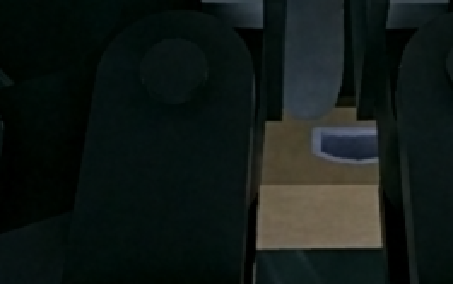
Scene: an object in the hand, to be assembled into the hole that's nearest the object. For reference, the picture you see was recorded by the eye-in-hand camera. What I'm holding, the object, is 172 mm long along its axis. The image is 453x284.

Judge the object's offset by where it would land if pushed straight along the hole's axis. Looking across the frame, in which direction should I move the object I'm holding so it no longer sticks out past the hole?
To the right.

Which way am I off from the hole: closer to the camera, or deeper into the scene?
Closer to the camera.

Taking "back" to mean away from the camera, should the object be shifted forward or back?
back

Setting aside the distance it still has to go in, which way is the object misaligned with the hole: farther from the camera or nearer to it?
Nearer
